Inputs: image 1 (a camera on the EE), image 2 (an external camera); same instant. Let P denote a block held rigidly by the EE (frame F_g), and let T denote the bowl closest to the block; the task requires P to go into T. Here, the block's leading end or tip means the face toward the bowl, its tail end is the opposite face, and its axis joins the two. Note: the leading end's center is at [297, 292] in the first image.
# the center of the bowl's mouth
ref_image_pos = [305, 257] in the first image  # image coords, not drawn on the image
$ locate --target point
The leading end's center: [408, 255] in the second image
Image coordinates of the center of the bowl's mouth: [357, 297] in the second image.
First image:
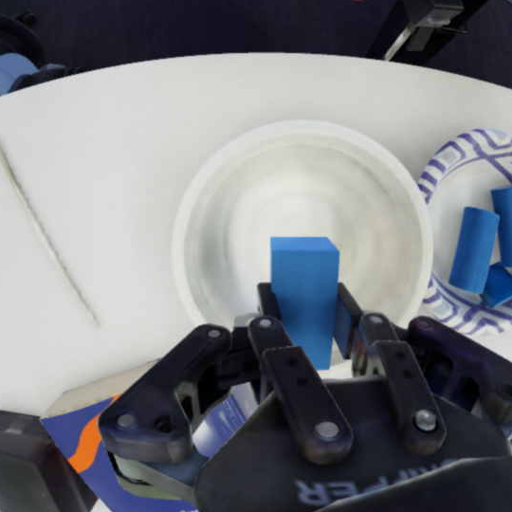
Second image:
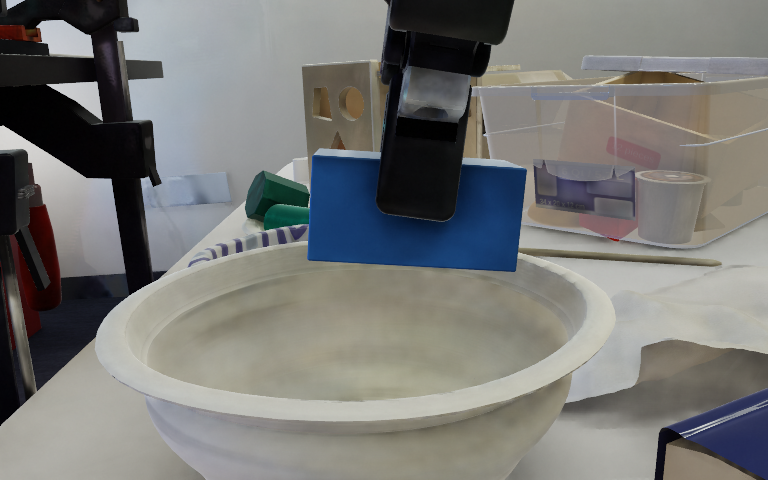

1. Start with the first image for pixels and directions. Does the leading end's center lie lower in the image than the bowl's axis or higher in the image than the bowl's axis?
Lower
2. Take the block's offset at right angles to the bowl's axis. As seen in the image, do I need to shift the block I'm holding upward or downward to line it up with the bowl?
upward
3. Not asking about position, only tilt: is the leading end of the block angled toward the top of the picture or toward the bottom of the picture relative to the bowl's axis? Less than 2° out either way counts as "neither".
Up
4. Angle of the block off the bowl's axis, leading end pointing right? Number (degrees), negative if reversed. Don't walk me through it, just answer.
-3
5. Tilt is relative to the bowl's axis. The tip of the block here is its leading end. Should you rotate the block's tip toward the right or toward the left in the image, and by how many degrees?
Toward the right, 3°
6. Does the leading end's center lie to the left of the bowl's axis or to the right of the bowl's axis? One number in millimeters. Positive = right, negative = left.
-5
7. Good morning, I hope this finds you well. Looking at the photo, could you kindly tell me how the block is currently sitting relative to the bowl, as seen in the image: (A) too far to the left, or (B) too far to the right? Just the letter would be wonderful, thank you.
A
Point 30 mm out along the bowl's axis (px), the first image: [310, 267]
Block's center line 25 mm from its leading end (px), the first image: [302, 311]
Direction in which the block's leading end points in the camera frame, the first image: [0.09, -0.32, 0.94]
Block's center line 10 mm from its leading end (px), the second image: [411, 223]
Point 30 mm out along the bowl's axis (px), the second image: [352, 204]
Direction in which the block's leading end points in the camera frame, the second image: [-0.07, 0.98, 0.20]
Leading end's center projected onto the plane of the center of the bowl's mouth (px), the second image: [410, 299]
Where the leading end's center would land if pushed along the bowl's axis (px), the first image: [296, 285]
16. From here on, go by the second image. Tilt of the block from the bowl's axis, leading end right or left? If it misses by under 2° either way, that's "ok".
Left
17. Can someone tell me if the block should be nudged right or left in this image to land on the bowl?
It should be nudged left.
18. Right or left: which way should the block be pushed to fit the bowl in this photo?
It should be pushed to the left.
